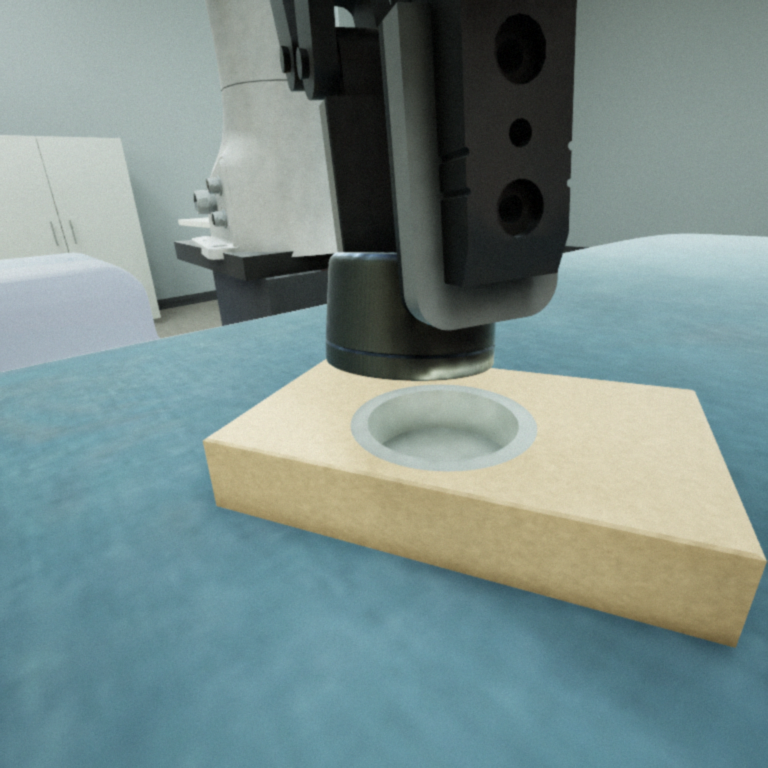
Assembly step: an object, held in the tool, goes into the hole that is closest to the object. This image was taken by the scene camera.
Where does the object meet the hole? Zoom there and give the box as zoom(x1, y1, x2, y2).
zoom(110, 210, 550, 650)
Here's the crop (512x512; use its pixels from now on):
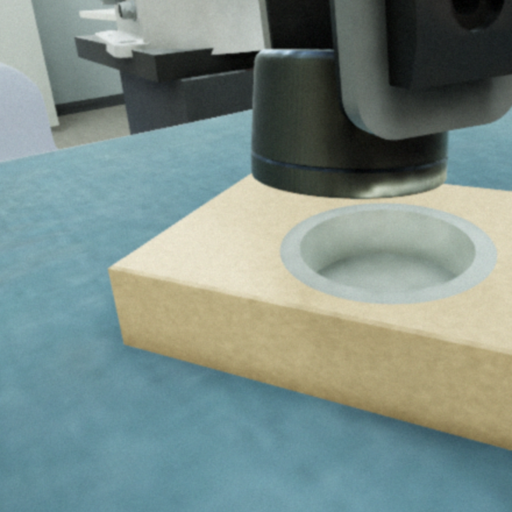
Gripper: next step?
Tilt the object's upper end 2° left and 8° to the near side, pivoting on its bottom. Shift the object 6.8 mm right and 17.7 mm to the far side. Then slide it straight in.
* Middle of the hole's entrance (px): [386, 244]
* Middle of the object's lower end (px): [347, 174]
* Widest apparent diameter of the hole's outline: 176 px
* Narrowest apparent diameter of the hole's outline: 81 px
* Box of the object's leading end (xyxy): [251, 156, 446, 200]
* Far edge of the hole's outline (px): [383, 209]
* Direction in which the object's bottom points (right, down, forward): [-0.02, 0.96, 0.27]
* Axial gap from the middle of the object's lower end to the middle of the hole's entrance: 21.7 mm
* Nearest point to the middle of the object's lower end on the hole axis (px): [387, 141]
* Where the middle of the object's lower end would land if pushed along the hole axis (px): [349, 291]
